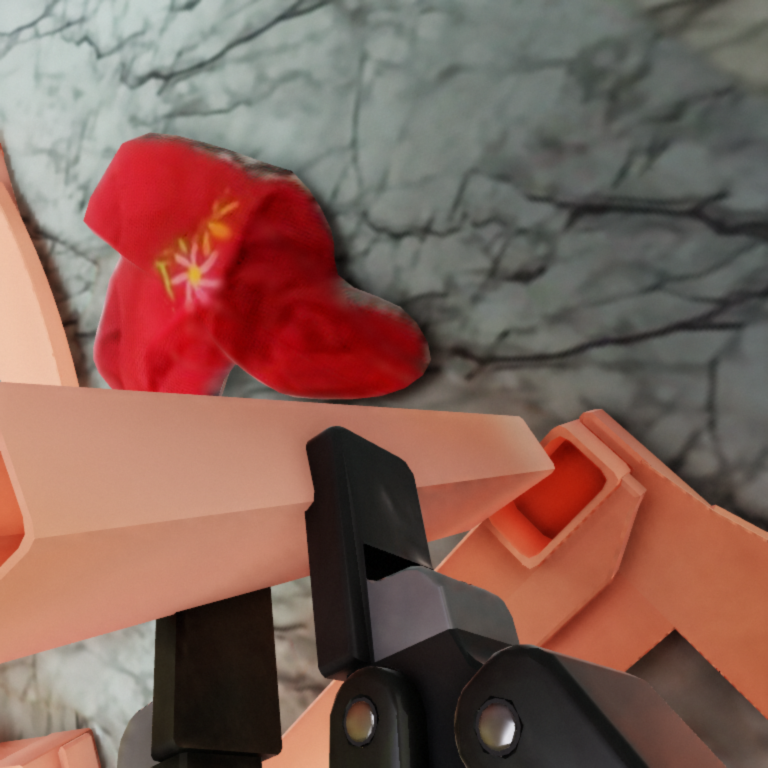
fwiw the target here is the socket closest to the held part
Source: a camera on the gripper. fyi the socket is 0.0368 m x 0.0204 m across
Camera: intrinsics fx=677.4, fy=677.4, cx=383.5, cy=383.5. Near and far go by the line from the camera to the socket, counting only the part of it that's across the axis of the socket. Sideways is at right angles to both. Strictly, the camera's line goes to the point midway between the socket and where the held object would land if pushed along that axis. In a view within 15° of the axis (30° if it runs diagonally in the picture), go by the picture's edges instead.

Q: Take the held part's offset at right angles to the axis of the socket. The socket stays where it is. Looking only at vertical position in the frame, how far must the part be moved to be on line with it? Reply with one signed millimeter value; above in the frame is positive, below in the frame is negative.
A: -13.2 mm
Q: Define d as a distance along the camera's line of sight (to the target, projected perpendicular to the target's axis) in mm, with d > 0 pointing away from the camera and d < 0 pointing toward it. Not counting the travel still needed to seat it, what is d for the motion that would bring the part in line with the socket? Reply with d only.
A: -9.8
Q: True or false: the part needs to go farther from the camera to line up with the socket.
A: False
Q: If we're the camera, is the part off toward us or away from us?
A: away from us
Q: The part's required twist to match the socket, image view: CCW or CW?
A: CCW
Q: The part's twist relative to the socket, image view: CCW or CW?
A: CW
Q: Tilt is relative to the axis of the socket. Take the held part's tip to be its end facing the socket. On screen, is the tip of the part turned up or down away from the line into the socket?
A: down
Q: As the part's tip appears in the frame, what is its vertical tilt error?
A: Tip tilted down
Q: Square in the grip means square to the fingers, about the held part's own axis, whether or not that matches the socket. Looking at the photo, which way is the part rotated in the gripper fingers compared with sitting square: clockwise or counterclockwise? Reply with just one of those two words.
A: counterclockwise
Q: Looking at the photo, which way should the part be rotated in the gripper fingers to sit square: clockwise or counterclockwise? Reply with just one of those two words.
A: clockwise
